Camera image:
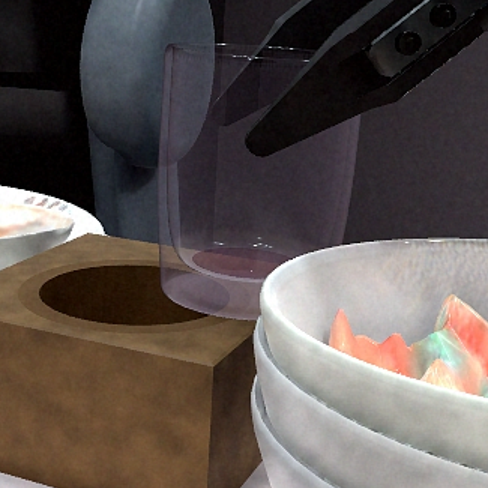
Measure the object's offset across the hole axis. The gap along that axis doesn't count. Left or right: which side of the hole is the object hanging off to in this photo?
right
